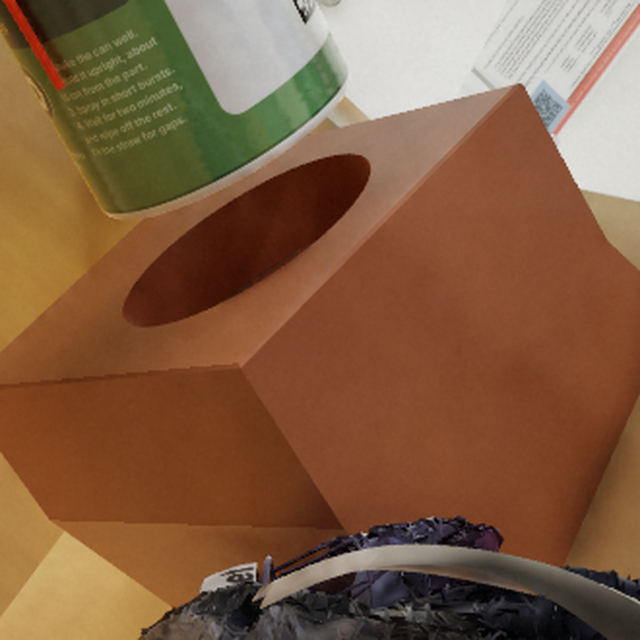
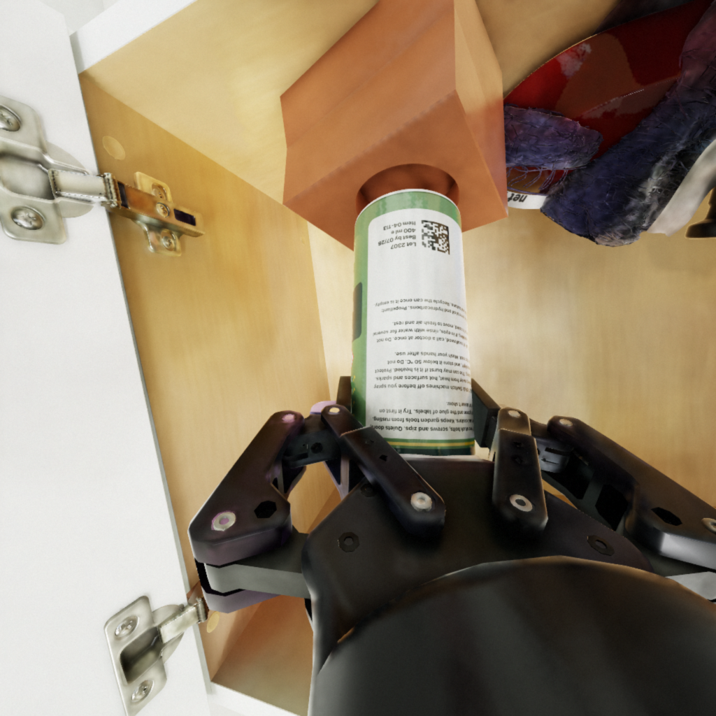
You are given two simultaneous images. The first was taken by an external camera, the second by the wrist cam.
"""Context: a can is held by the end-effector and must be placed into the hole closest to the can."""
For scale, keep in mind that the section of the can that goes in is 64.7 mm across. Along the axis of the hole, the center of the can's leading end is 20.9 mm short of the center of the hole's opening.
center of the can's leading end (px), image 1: x=226, y=146
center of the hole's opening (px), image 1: x=243, y=239
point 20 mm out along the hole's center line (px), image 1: x=199, y=169
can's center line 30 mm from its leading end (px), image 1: x=166, y=32
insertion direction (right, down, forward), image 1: [0.55, 0.75, 0.36]
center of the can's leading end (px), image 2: x=406, y=227
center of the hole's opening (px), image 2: x=405, y=205
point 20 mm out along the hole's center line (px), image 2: x=405, y=233
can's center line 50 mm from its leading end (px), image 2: x=407, y=301
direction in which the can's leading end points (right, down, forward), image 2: [0.02, -0.98, 0.20]
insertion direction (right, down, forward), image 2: [0.03, -0.99, 0.14]
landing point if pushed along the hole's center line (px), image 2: x=406, y=197
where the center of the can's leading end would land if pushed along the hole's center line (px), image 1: x=272, y=219
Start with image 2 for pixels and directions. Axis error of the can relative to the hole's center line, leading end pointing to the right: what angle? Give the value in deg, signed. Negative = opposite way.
-1.3
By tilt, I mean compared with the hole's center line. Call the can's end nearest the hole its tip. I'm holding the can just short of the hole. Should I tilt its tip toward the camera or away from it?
Toward the camera.
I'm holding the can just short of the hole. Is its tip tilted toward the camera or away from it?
Away from the camera.
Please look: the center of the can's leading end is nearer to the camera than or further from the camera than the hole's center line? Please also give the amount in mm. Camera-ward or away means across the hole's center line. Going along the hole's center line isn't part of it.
nearer, 8.1 mm
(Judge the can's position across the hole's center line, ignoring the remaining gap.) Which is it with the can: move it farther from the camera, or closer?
Move it farther from the camera, 8.1 mm.
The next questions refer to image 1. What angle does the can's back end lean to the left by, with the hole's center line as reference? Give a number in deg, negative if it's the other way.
-3.3
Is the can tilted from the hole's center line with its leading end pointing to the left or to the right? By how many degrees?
left, 3.3°
